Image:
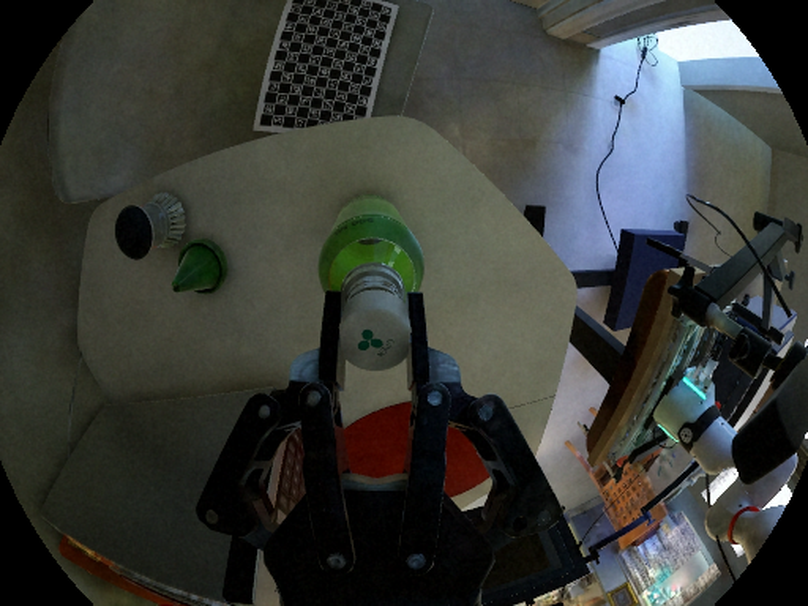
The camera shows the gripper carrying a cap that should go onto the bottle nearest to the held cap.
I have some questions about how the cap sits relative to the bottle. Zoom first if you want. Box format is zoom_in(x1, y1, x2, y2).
zoom_in(290, 250, 450, 410)
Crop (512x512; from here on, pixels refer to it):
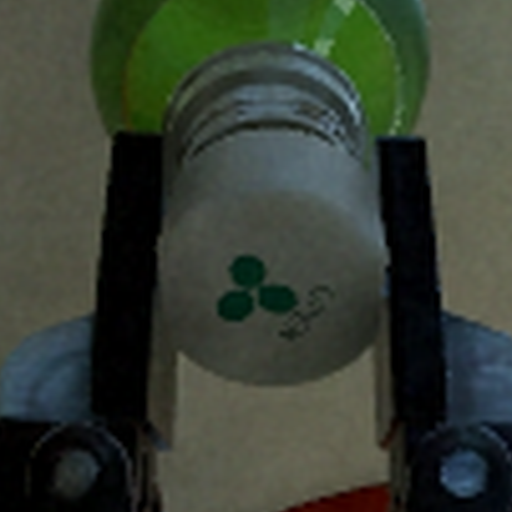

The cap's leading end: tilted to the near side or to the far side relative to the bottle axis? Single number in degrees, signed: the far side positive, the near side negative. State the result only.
0.5

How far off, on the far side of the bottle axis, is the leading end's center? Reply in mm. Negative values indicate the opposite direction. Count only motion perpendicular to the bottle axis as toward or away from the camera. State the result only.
2

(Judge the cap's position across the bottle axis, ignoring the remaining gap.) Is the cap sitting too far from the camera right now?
Yes

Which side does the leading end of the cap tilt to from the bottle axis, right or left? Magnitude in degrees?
3.4° right
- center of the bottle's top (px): (268,200)
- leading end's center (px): (273,226)
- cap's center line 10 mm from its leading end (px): (272,264)
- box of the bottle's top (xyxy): [179, 118, 357, 275]
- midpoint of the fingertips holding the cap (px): (274,164)
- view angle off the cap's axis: 28.9°
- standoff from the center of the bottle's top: 4 mm
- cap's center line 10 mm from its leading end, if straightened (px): (276,265)
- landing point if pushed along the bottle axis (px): (272,214)
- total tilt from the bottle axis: 3.4°
